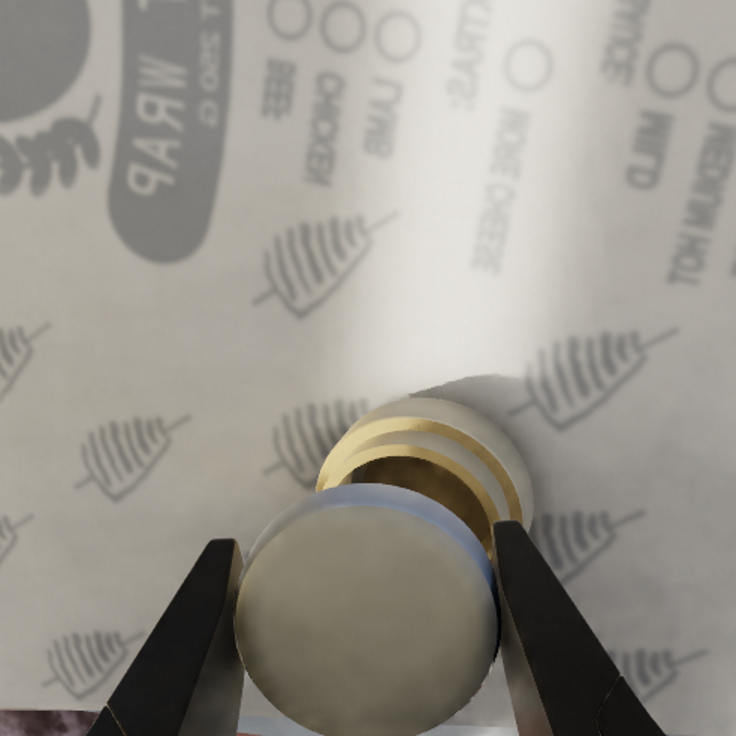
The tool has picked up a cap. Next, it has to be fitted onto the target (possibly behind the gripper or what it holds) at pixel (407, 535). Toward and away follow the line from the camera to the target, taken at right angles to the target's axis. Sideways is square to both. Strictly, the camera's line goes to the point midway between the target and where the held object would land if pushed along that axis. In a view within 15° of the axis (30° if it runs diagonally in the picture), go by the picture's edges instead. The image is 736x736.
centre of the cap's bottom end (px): (369,603)
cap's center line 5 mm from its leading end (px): (367,618)
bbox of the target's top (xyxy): [315, 444, 503, 620]
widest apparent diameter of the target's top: 195 px
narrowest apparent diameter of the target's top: 169 px
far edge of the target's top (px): (367,606)
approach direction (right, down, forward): [0.27, -0.35, 0.90]
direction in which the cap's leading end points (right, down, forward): [0.05, -0.29, 0.96]
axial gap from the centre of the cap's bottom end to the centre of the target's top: 25 mm
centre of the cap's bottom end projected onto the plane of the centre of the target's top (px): (409,533)
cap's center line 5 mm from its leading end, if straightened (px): (359,620)
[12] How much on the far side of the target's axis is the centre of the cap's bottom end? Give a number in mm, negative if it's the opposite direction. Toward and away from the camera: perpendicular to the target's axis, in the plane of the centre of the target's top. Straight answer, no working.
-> -1
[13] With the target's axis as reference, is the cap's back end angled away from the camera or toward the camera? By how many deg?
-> toward, 10°
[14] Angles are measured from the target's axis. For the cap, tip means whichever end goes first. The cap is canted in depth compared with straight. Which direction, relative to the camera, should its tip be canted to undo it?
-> Toward the camera
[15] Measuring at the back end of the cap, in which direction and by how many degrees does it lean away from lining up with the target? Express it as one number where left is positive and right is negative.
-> -10°
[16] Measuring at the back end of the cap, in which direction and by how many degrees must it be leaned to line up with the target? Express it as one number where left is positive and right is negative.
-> +10°
